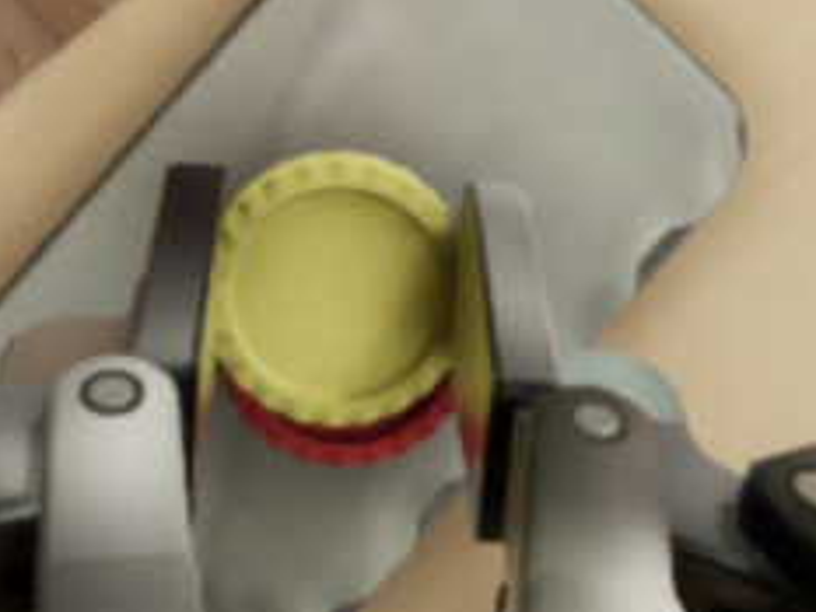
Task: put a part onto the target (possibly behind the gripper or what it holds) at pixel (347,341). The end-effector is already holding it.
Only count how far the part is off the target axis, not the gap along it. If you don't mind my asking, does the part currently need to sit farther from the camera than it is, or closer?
farther
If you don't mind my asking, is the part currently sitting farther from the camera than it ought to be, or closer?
closer
